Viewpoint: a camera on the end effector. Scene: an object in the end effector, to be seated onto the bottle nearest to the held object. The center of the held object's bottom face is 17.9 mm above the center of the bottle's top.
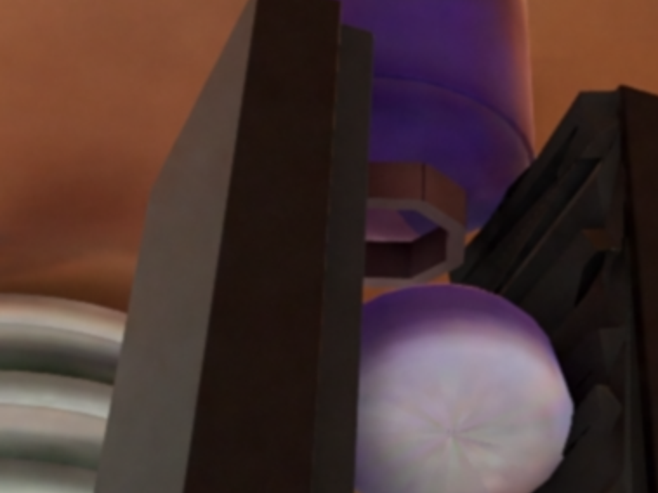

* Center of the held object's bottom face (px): [435, 370]
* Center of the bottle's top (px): [387, 244]
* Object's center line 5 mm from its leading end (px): [445, 415]
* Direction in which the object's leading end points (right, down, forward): [-0.18, -0.42, 0.89]
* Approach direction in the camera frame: [-0.03, -0.73, 0.69]

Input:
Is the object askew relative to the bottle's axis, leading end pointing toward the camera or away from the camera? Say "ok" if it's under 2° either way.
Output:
Away

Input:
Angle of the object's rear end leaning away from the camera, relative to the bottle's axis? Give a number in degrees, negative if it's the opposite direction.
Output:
-21.4

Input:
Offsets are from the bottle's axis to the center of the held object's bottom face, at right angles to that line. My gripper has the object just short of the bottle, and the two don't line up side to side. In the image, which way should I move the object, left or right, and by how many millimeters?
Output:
Left, 4 mm

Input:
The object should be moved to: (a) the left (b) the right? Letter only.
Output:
a

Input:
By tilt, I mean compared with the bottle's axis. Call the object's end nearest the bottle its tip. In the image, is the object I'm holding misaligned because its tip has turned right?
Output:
No

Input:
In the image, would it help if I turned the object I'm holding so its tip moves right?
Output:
Yes

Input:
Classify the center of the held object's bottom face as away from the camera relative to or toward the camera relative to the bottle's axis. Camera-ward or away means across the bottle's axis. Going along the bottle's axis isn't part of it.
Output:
Toward

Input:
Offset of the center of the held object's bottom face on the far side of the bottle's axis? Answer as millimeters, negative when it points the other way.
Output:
-10
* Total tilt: 22.8°
